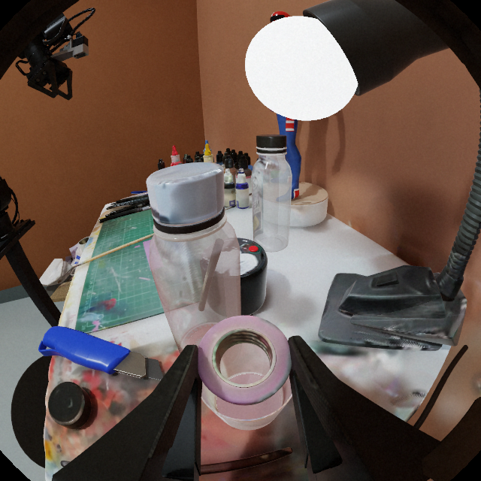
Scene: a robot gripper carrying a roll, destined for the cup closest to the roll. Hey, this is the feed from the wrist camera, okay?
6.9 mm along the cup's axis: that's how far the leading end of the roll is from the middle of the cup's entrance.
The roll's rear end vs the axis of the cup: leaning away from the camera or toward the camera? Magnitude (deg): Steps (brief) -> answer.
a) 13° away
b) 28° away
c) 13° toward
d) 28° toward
Lower end at (244, 365)
10 mm back along its center line: (244, 360)
If it were straight, that would be at (244, 356)
The difference has a component of 4.0 px toward the camera
At about 1.81 px/mm, that's 4.0 / 1.81 = 2.2 mm
Its rear end leans asin(2.2 / 10) = 13° that way, so its lower end points away from the camera
Final answer: c
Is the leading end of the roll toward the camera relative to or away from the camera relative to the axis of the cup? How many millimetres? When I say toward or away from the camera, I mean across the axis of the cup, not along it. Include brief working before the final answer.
Lower end at (244, 365), cup at (246, 372)
Gap along the axis ≈ 6.9 mm
Pushed straight in, it lands at (245, 370)
Its miss has a component of 1.9 px away from the camera
Scale that way ≈ 1.63 px/mm
Offset = 1.9 / 1.63 = 1.2 mm
Final answer: 1.2 mm away
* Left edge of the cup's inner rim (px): (195, 374)
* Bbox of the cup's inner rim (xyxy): [196, 333, 296, 418]
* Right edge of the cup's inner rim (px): (295, 366)
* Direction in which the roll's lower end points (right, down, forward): [0.04, 0.71, 0.70]
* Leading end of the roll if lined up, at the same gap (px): (245, 367)
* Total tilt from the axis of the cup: 13°
